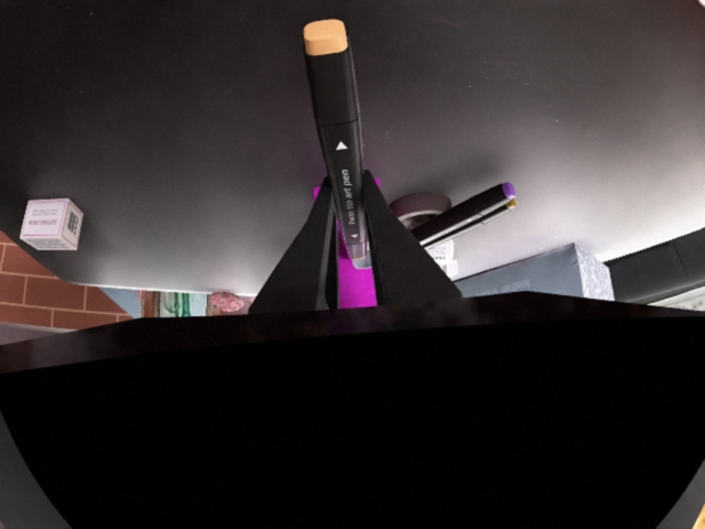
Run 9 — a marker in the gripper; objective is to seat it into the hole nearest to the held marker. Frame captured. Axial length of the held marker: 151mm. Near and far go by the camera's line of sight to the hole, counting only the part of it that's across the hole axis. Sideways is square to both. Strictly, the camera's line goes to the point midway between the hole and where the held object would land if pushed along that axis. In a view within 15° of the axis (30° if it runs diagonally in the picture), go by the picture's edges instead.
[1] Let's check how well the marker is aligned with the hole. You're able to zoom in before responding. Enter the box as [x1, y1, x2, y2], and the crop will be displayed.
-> [290, 190, 410, 310]
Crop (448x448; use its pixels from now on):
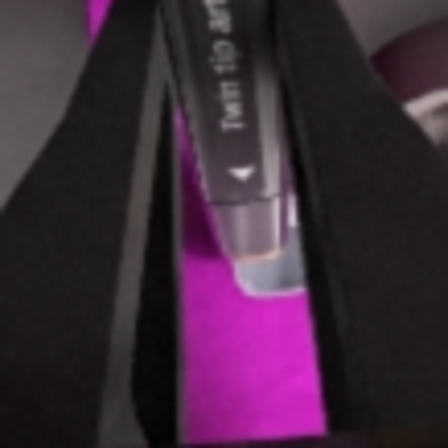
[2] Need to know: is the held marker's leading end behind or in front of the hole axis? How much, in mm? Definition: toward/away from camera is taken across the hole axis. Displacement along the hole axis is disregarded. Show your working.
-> Leading end at (252, 234), hole at (281, 244)
Gap along the axis ≈ 2.5 mm
Pushed straight in, it lands at (254, 238)
Its miss has a component of 16.5 px away from the viewer
Scale that way ≈ 5.53 px/mm
Offset = 16.5 / 5.53 = 3.0 mm
=> behind, 3.0 mm
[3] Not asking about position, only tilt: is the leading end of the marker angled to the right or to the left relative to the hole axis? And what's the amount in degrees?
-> left, 6°
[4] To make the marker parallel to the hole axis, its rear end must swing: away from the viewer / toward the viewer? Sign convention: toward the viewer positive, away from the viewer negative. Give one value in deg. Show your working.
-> If it were straight, the marker would be seen about 18° from end-on
It's seen about 22° from end-on
Its rear end leans 22 - 18 = 4° away from the viewer, so its leading end points toward the viewer
=> 4
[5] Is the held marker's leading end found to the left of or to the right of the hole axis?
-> left
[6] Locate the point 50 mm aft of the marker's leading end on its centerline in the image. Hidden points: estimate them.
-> (232, 94)
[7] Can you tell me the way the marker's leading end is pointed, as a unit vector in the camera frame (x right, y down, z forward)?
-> [0.07, 0.34, 0.94]
